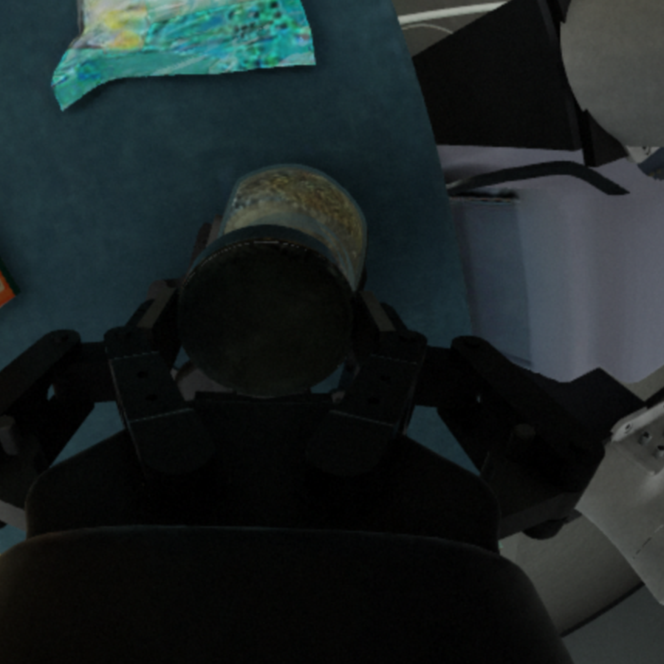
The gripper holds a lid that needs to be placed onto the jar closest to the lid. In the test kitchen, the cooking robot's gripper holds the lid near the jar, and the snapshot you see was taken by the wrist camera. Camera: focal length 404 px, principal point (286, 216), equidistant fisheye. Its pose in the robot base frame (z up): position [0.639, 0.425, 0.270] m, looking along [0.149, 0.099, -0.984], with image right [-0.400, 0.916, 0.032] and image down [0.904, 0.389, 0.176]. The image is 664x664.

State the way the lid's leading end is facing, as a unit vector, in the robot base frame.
[-0.08, -0.03, -1.00]
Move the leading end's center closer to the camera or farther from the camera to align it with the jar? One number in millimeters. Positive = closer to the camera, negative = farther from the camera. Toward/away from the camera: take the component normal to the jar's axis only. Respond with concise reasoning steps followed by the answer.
Leading end at (267, 304), jar at (287, 286)
Gap along the axis ≈ 22.7 mm
Pushed straight on, it lands at (268, 285)
Its miss has a component of 1.8 px closer to the camera
Scale that way ≈ 2.13 px/mm
Offset = 1.8 / 2.13 = 0.8 mm
Answer: -0.8
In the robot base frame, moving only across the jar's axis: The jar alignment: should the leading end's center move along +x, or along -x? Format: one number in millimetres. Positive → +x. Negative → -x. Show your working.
Move right ≈ 8.3 mm, along [-0.42, 0.91, 0.00]
Move farther from the camera ≈ 0.8 mm, along [0.91, 0.42, 0.00]
x: 8.3 × -0.42 + 0.8 × 0.91 = -2.8 mm
Answer: -2.8
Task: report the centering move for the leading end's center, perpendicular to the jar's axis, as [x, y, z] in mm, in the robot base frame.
[-2.8, 7.9, 0.0]
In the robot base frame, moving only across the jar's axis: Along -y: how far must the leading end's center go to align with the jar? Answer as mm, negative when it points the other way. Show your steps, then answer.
Move right ≈ 8.3 mm, along [-0.42, 0.91, 0.00]
Move farther from the camera ≈ 0.8 mm, along [0.91, 0.42, 0.00]
y: 8.3 × 0.91 + 0.8 × 0.42 = 7.9 mm
Answer: -7.9
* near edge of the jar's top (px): (285, 218)
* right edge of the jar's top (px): (355, 283)
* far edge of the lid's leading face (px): (270, 372)
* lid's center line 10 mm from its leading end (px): (266, 317)
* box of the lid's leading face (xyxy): [184, 223, 351, 372]
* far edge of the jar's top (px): (288, 346)
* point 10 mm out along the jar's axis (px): (287, 294)
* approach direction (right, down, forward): [-0.03, -0.18, 0.98]
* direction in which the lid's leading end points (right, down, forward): [-0.03, -0.25, 0.97]
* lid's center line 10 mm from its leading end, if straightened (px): (267, 315)
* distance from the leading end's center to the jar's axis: 8.4 mm
